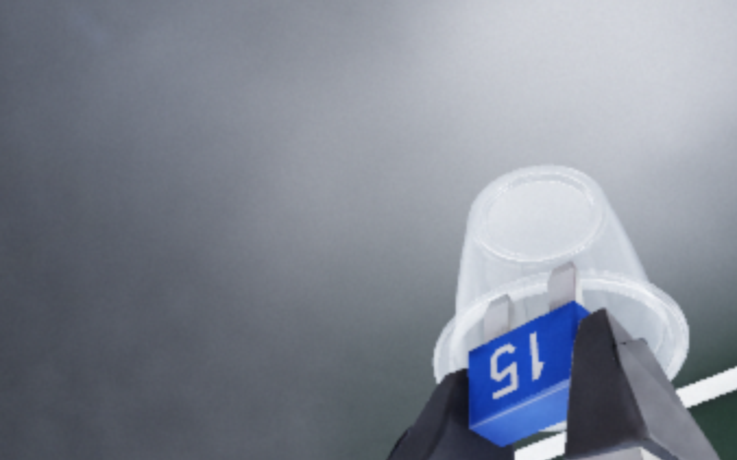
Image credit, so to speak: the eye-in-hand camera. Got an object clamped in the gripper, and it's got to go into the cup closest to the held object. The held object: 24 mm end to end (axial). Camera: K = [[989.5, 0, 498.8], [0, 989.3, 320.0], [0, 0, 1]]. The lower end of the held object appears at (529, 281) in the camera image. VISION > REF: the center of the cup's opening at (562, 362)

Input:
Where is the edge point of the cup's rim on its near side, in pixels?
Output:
(552, 292)
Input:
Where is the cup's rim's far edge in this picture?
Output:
(570, 422)
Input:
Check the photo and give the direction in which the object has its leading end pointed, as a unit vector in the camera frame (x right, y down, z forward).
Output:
[-0.03, -0.80, 0.60]
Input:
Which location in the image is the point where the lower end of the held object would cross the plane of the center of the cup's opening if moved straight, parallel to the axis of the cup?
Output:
(529, 278)
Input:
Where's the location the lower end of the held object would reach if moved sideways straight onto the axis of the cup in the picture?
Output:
(562, 365)
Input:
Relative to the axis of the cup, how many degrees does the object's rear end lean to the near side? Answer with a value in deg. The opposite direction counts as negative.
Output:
-2
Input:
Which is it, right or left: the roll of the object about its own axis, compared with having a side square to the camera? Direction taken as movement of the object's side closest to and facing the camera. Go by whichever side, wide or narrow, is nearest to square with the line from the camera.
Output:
left
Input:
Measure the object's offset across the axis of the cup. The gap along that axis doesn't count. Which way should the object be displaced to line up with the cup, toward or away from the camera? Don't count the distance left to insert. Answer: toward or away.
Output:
away
